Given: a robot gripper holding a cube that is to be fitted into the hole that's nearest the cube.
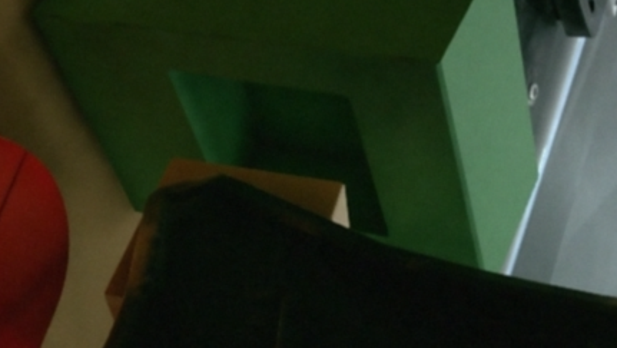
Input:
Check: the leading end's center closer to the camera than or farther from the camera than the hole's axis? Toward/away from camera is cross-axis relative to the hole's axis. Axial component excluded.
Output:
Farther

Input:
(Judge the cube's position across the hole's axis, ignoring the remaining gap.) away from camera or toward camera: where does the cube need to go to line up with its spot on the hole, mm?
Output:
toward camera, 2.5 mm

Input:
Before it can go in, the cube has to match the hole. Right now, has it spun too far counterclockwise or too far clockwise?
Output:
clockwise

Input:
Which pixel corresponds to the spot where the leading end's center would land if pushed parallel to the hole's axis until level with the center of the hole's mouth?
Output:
[297, 174]

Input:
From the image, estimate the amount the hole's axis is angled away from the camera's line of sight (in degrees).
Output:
56

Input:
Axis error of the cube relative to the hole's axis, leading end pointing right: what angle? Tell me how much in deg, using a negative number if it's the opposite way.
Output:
-7

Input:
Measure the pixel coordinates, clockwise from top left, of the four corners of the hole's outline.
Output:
[166, 69], [348, 96], [390, 238], [223, 201]

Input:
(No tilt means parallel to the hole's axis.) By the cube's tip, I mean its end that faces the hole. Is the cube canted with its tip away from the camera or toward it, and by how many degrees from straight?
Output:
Tip away from the camera, 6°

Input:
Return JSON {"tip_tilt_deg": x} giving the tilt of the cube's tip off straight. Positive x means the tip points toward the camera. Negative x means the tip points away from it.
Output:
{"tip_tilt_deg": -6}

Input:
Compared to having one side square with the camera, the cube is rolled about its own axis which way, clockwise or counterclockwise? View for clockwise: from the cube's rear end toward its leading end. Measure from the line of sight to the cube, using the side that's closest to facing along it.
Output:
Counterclockwise

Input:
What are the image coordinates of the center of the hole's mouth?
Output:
[279, 154]

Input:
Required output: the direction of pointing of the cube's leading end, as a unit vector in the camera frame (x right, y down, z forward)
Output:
[0.32, -0.67, 0.67]

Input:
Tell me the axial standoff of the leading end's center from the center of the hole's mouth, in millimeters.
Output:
12.5
